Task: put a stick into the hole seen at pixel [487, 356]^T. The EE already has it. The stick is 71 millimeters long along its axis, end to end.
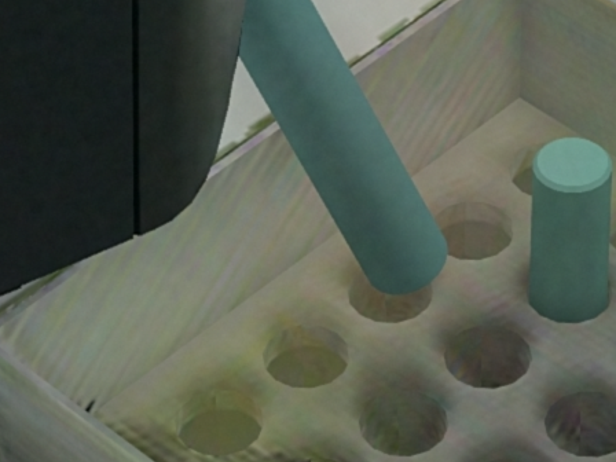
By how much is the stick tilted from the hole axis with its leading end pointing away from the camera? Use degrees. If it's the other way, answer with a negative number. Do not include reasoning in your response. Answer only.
8

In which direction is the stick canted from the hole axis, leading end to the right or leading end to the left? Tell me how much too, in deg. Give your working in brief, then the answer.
Leading end at [406, 258]
30 mm back along its center line: [300, 72]
If it were straight, that would be at [402, 27]
The difference has a component of 101.5 px to the left
At about 10.93 px/mm, that's 101.5 / 10.93 = 9.3 mm
Its top leans asin(9.3 / 30) = 18° that way, so its leading end points to the right
=> Right, 18°

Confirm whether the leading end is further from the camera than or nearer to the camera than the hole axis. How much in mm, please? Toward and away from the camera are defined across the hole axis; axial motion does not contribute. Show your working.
Leading end at [406, 258], hole at [487, 356]
Gap along the axis ≈ 15.2 mm
Pushed straight in, it lands at [408, 364]
Its miss has a component of 7.7 px nearer to the camera
Scale that way ≈ 7.18 px/mm
Offset = 7.7 / 7.18 = 1.1 mm
=> Nearer, 1.1 mm
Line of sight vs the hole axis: 43°
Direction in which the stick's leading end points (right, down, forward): [0.37, 0.56, 0.74]
